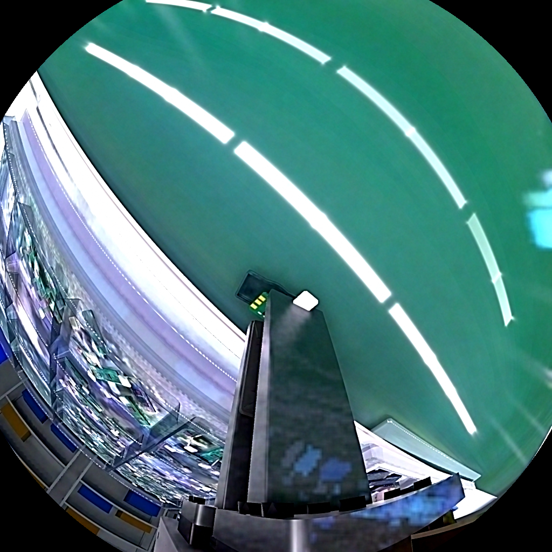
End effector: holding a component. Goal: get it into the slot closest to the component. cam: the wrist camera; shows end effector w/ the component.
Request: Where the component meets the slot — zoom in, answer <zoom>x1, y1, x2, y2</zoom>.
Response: <zoom>230, 250, 370, 390</zoom>
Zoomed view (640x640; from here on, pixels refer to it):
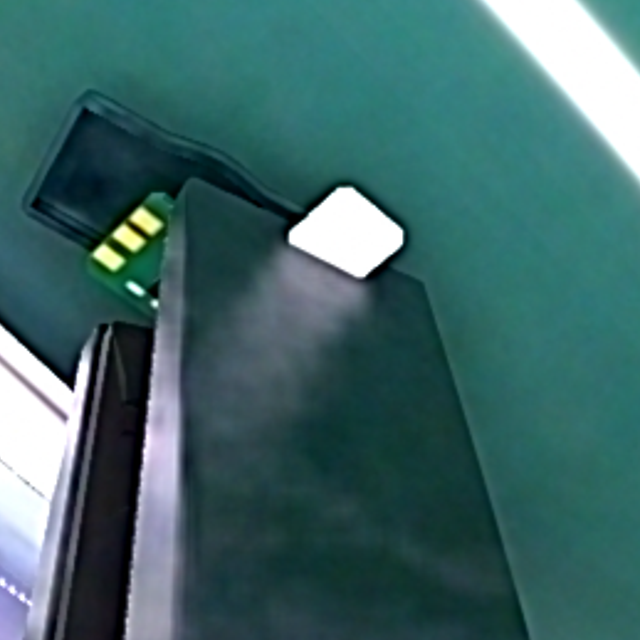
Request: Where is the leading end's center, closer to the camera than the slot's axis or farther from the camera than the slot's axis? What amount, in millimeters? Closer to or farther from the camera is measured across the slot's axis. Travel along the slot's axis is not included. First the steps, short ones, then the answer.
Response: Leading end at (237, 312), slot at (181, 227)
Gap along the axis ≈ 13.8 mm
Pushed straight in, it lands at (242, 260)
Its miss has a component of 20.9 px farther from the camera
Scale that way ≈ 8.72 px/mm
Offset = 20.9 / 8.72 = 2.4 mm
Answer: 2.4 mm farther
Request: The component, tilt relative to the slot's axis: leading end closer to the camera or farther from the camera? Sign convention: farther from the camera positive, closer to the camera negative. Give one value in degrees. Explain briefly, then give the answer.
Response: If it were straight, the component would be seen about 24° from end-on
It's seen about 38° from end-on
Its rear end leans 38 - 24 = 14° farther from the camera, so its leading end points closer to the camera
Answer: -14
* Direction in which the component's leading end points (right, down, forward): [0.09, -0.45, 0.89]
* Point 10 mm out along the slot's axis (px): (171, 261)
